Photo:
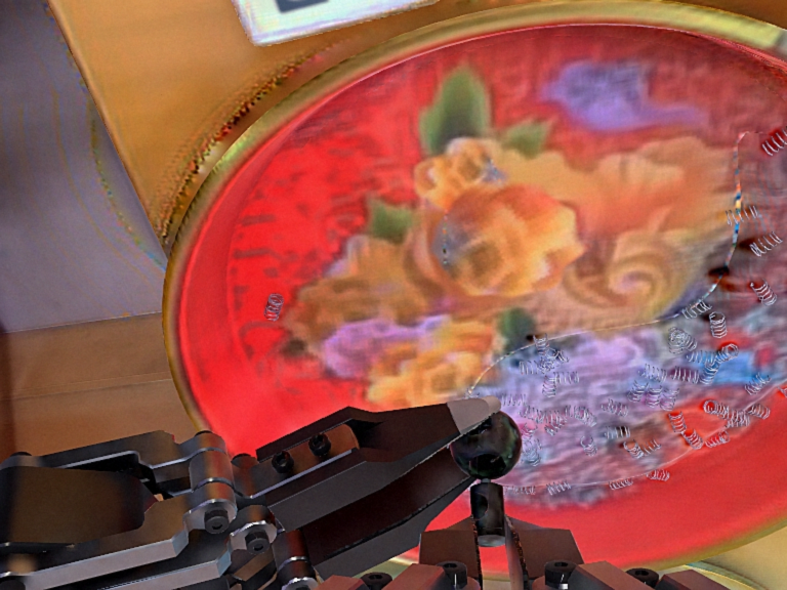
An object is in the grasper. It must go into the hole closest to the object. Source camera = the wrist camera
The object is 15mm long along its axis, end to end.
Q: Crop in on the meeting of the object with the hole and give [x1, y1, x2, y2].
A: [420, 410, 550, 540]
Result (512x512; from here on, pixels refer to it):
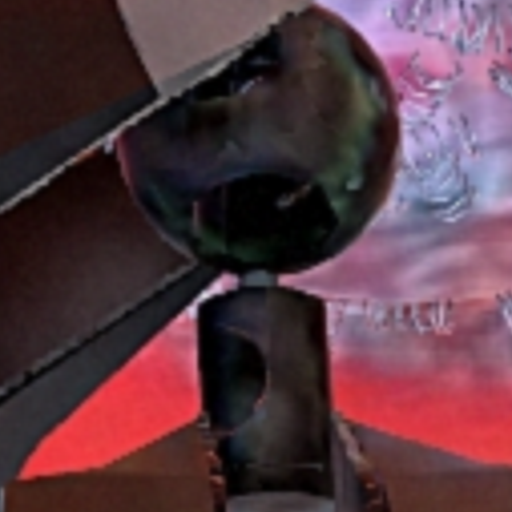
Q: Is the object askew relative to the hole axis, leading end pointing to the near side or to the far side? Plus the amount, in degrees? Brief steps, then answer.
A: If it were straight, the object would be seen about 53° from end-on
It's seen about 68° from end-on
Its rear end leans 68 - 53 = 15° to the far side, so its leading end points to the near side
Answer: Near side, 15°
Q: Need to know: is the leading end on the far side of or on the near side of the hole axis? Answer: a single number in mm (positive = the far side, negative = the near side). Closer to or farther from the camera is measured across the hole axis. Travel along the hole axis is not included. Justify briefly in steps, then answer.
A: Leading end at (259, 278), hole at (264, 219)
Gap along the axis ≈ 2.0 mm
Pushed straight in, it lands at (257, 253)
Its miss has a component of 33.6 px to the far side
Scale that way ≈ 9.81 px/mm
Offset = 33.6 / 9.81 = 3.4 mm
Answer: 3.4
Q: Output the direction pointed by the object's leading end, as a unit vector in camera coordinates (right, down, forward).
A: [0.00, -0.84, 0.55]
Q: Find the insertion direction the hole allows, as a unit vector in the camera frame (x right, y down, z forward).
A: [0.03, -0.67, 0.74]
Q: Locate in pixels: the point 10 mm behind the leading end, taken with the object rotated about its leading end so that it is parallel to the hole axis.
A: (265, 412)
